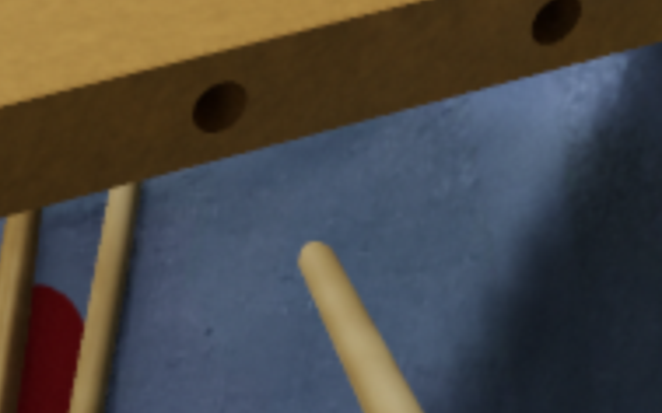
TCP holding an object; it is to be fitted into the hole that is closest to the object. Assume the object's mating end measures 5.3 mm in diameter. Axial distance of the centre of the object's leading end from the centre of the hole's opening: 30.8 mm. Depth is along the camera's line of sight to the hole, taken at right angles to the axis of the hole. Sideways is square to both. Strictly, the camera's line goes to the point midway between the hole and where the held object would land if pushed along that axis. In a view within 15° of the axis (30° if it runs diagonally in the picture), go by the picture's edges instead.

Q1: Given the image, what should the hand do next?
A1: Swing the object's rear end 6.3 deg right and 14.9 deg away from the camera, pivoting on its leading end. Move the object 1.7 mm right and 5.0 mm away from the camera. Then push it straight in.

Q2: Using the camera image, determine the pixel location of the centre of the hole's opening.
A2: (219, 107)

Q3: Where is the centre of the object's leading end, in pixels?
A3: (313, 252)

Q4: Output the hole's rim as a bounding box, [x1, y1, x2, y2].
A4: [192, 81, 247, 132]

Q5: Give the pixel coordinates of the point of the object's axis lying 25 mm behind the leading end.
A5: (380, 386)

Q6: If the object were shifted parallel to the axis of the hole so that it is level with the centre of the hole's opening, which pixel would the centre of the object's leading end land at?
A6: (188, 92)

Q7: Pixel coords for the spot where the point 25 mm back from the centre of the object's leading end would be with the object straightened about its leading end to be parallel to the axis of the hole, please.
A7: (432, 406)

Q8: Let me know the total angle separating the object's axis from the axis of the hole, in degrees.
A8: 16.1 deg
